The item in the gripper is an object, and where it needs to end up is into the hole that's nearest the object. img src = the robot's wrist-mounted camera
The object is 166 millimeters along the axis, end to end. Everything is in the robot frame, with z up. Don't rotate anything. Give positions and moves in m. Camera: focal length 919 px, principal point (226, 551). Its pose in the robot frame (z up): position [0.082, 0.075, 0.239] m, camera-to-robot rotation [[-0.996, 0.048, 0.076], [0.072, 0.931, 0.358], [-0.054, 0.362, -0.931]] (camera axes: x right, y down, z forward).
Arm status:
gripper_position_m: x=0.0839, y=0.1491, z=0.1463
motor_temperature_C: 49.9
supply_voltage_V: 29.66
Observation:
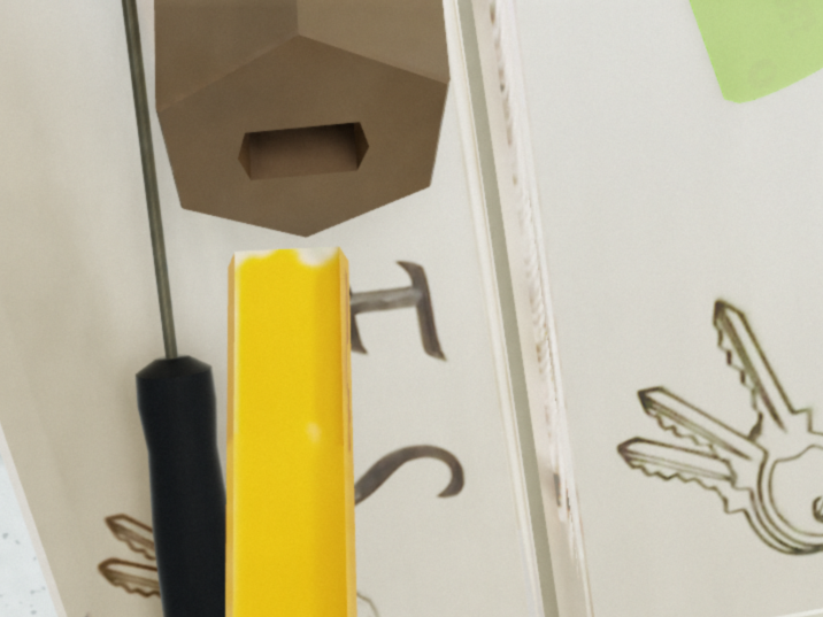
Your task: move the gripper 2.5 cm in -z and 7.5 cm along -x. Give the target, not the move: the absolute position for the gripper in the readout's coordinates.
x=0.0089, y=0.1491, z=0.1213
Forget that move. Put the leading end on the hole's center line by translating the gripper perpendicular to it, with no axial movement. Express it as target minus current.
x=-0.0033, y=0.0060, z=-0.0088
